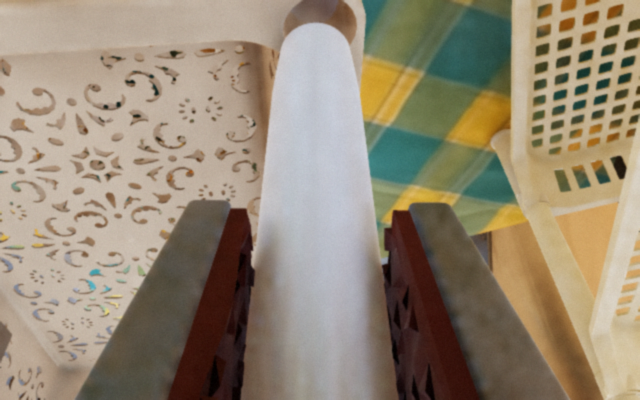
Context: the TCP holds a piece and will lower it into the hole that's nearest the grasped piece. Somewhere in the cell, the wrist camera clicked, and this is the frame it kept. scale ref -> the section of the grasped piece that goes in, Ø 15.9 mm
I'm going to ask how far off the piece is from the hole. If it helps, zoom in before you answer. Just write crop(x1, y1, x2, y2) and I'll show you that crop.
crop(170, 0, 510, 340)
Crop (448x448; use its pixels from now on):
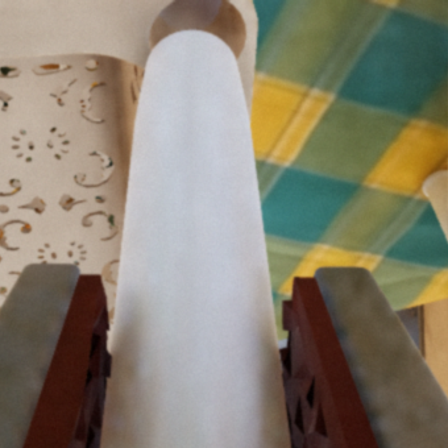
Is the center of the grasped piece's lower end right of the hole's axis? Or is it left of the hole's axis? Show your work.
Leading end at (191, 72), hole at (197, 39)
Gap along the axis ≈ 6.1 mm
Pushed straight in, it lands at (187, 51)
Its miss has a component of 12.4 px left
Scale that way ≈ 5.97 px/mm
Offset = 12.4 / 5.97 = 2.1 mm
Answer: Left
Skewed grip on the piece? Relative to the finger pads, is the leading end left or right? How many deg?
0°
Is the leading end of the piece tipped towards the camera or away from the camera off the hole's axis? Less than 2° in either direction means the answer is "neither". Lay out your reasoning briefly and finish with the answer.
If it were straight, the piece would be seen about 36° from end-on
It's seen about 28° from end-on
Its back end leans 36 - 28 = 8° towards the camera, so its leading end points away from the camera
Answer: Away
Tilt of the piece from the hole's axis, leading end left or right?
Right
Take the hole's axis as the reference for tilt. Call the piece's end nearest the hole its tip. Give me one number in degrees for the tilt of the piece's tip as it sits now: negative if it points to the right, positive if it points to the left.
-5°
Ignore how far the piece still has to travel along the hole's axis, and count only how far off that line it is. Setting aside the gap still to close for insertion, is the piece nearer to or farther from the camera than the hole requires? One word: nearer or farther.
farther
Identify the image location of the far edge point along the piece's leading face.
(199, 112)
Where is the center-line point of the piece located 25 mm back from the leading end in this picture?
(192, 158)
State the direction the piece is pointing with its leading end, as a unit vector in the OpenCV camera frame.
[-0.01, -0.67, 0.74]
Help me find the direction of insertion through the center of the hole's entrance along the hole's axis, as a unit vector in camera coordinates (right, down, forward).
[-0.12, -0.76, 0.64]
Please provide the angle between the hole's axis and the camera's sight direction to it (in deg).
34°
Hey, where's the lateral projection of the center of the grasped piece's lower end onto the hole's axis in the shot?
(202, 60)
